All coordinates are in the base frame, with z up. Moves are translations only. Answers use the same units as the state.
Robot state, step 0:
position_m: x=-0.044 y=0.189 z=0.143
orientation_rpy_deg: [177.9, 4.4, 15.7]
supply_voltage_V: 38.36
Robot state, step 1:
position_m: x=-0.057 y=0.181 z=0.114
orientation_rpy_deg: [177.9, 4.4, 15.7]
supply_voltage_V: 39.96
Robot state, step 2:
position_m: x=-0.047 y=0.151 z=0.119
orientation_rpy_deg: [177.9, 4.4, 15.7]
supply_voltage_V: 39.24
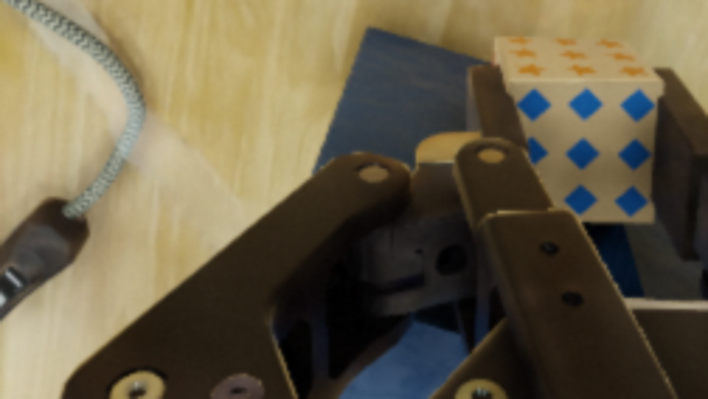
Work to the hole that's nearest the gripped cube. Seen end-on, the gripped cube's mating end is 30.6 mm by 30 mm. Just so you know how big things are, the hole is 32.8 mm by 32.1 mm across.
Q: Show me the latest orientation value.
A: [177.9, 4.4, 15.7]

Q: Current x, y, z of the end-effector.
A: x=-0.047 y=0.151 z=0.119

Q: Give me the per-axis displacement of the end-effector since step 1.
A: x=0.010 y=-0.030 z=0.005
